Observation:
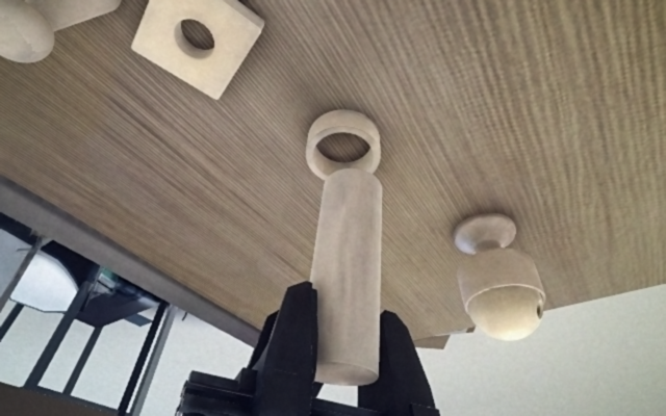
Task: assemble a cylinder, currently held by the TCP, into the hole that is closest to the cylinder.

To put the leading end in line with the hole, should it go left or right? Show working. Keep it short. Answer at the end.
Leading end at (352, 187), hole at (342, 157)
Gap along the axis ≈ 23.2 mm
Pushed straight in, it lands at (353, 158)
Its miss has a component of 10.4 px right
Scale that way ≈ 1.83 px/mm
Offset = 10.4 / 1.83 = 5.7 mm
Answer: Left
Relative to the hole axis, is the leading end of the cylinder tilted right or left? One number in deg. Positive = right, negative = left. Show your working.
Leading end at (352, 187)
50 mm back along its center line: (345, 276)
If it were straight, that would be at (351, 270)
The difference has a component of 6.0 px left
At about 2.39 px/mm, that's 6.0 / 2.39 = 2.5 mm
Its rear end leans asin(2.5 / 50) = 3° that way, so its leading end points right
Answer: 3
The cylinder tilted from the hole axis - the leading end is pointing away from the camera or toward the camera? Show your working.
Leading end at (352, 187)
50 mm back along its center line: (345, 276)
If it were straight, that would be at (351, 270)
The difference has a component of 5.8 px away from the camera
At about 1.33 px/mm, that's 5.8 / 1.33 = 4.4 mm
Its rear end leans asin(4.4 / 50) = 5° that way, so its leading end points toward the camera
Answer: Toward
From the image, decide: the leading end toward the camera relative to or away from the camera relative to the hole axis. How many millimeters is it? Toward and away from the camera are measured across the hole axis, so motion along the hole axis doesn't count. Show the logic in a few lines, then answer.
Leading end at (352, 187), hole at (342, 157)
Gap along the axis ≈ 23.2 mm
Pushed straight in, it lands at (353, 158)
Its miss has a component of 0.4 px away from the camera
Scale that way ≈ 1.43 px/mm
Offset = 0.4 / 1.43 = 0.3 mm
Answer: 0.3 mm away
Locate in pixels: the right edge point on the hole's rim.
(373, 158)
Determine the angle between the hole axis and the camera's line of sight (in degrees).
39
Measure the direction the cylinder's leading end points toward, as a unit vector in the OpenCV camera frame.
[0.09, -0.78, 0.61]
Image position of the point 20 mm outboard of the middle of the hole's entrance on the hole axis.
(341, 182)
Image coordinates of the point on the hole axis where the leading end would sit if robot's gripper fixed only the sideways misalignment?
(341, 186)
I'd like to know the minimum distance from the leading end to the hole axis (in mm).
5.7
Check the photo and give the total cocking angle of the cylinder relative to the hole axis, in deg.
6
